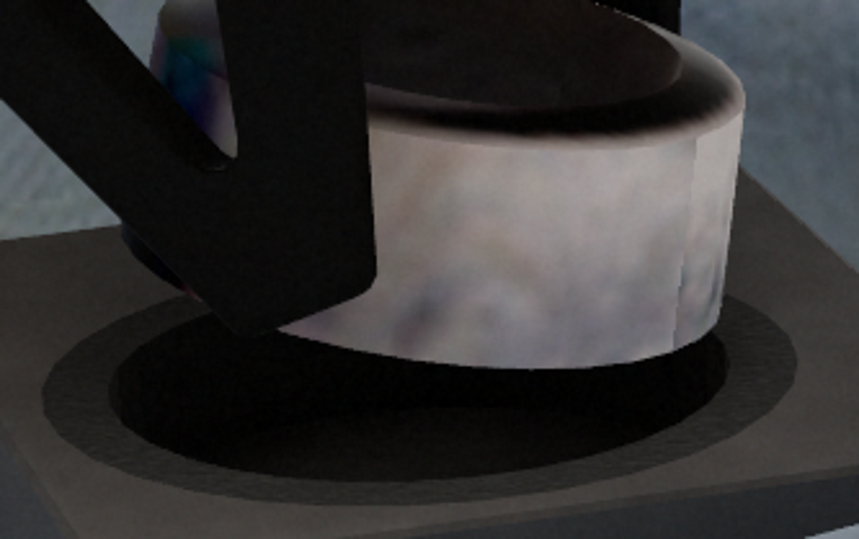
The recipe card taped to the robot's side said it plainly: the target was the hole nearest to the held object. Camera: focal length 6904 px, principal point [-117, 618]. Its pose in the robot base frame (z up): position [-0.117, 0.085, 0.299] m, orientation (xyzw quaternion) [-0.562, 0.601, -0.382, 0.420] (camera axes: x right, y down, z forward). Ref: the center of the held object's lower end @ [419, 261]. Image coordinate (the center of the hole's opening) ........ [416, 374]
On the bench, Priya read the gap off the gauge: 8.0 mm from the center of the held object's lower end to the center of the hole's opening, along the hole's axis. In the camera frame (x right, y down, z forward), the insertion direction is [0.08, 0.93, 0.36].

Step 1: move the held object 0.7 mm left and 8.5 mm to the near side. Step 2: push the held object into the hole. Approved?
No. Tilt the held object's tail end 11° left, pivoting on its bottom. Then make that move, and guide it straight in.
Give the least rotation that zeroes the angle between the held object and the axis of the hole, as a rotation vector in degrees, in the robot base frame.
[-11, 1, 0]
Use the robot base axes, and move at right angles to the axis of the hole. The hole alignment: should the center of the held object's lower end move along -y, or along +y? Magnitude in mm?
+y, 1.4 mm
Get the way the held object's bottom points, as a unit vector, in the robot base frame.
[0.02, 0.19, -0.98]
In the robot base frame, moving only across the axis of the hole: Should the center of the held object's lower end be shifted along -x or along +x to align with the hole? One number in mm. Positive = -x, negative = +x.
8.4
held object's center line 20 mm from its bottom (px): [451, 53]
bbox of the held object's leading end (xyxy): [121, 162, 718, 369]
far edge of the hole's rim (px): [411, 277]
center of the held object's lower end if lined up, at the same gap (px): [412, 291]
